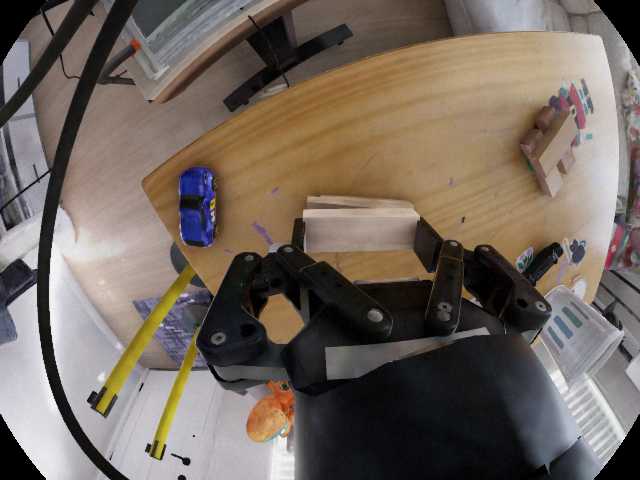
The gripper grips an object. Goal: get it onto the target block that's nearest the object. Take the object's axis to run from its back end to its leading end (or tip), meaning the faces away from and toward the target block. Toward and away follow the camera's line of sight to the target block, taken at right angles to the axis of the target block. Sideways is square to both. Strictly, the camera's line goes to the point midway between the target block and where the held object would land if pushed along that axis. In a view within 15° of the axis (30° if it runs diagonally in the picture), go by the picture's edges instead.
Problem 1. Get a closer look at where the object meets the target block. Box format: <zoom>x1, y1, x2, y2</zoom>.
<zoom>280, 110, 460, 290</zoom>
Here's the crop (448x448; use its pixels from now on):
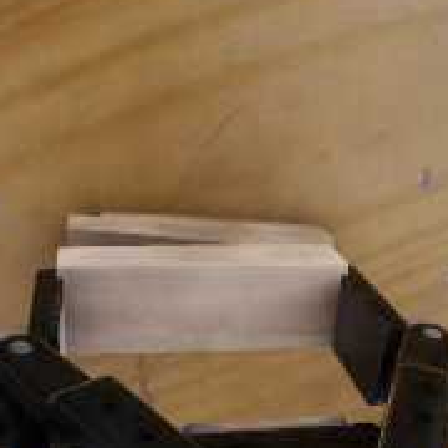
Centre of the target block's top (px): (193, 279)
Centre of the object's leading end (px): (196, 286)
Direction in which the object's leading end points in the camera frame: [-0.03, -0.46, 0.89]
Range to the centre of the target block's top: 18.2 cm
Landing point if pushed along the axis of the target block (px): (191, 273)
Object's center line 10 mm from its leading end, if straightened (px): (202, 301)

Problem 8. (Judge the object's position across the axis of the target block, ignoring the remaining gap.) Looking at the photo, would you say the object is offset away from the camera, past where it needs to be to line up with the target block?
No

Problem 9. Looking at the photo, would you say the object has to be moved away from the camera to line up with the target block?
Yes

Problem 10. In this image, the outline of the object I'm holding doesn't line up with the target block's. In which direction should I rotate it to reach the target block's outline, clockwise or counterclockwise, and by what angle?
Clockwise, 6°.

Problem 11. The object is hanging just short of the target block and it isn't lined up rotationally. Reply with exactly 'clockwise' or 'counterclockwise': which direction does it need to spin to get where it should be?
clockwise
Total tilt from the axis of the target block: 2°
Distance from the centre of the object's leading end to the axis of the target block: 2.0 mm
